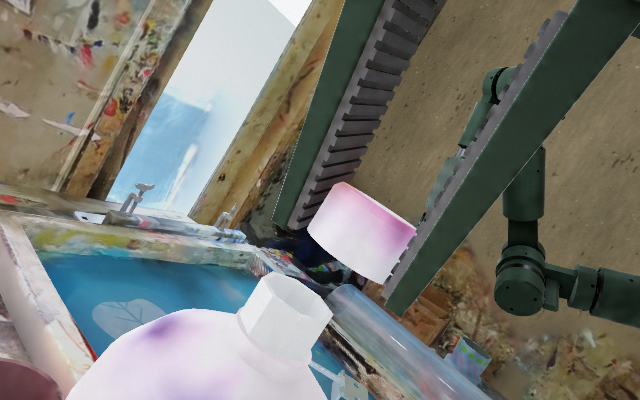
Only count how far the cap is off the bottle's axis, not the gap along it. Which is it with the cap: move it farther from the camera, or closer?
Move it closer to the camera, 3.4 mm.

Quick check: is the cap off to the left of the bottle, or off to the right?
It's off to the right.
